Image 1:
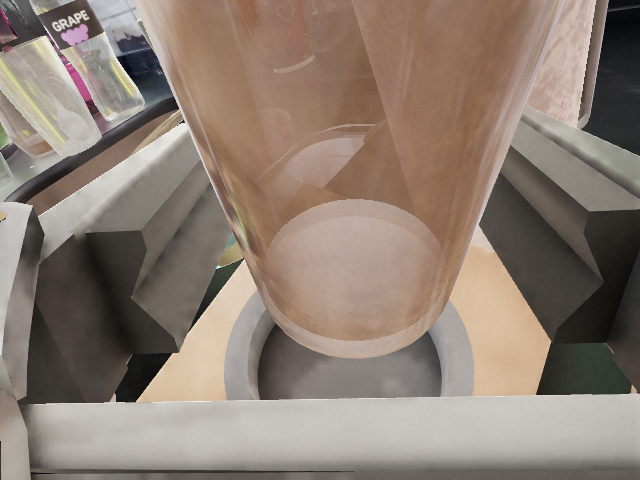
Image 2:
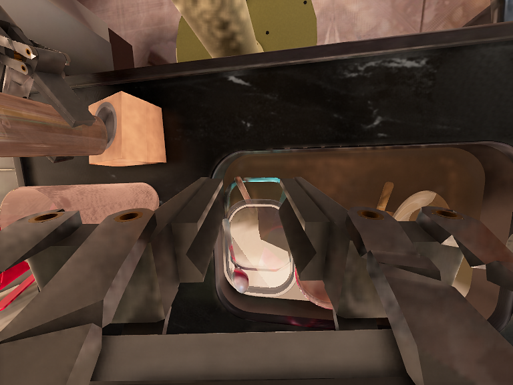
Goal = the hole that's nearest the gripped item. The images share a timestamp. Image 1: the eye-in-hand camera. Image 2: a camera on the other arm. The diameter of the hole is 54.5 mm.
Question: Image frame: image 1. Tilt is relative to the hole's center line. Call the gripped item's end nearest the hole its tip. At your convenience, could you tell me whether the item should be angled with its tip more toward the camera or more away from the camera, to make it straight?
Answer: Away
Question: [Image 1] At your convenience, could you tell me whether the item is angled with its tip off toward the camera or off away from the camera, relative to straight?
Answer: Toward
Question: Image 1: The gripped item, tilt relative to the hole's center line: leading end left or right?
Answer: Left
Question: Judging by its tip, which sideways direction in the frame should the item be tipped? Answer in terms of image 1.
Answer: Right
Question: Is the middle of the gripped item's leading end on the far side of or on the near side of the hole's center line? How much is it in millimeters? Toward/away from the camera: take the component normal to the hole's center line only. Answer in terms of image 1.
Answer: 18 mm to the far side
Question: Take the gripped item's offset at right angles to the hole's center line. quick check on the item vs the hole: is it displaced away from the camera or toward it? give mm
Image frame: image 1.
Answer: away from the camera, 18 mm
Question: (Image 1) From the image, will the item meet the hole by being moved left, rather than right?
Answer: Yes
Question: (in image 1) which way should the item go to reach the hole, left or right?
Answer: left
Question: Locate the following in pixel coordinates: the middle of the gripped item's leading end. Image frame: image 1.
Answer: (353, 276)
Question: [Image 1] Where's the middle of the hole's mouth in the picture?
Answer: (345, 352)
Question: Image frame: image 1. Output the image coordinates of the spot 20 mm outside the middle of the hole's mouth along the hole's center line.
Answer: (341, 322)
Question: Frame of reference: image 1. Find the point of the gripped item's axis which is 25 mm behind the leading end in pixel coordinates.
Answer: (352, 211)
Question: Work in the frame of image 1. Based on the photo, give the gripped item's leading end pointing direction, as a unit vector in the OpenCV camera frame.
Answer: [0.07, 0.67, 0.74]
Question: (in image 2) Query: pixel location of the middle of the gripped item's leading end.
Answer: (97, 136)
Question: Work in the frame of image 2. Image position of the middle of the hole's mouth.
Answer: (104, 126)
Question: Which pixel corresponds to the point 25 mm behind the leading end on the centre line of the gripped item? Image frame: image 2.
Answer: (74, 133)
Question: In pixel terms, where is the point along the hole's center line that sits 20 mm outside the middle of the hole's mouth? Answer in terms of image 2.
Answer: (86, 121)
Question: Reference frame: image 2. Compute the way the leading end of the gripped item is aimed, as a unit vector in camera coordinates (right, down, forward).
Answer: [0.43, -0.13, 0.89]
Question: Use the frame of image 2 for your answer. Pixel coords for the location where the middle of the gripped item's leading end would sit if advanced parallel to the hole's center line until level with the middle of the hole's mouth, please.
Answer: (106, 137)
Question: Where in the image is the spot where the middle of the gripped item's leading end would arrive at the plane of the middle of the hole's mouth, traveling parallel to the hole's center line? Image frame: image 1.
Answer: (354, 293)
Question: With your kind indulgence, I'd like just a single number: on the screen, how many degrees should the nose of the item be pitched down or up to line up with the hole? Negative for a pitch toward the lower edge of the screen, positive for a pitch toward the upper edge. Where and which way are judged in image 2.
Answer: -6°
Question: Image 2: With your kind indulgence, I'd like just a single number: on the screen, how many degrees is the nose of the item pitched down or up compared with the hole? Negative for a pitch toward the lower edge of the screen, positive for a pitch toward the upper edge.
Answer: +6°
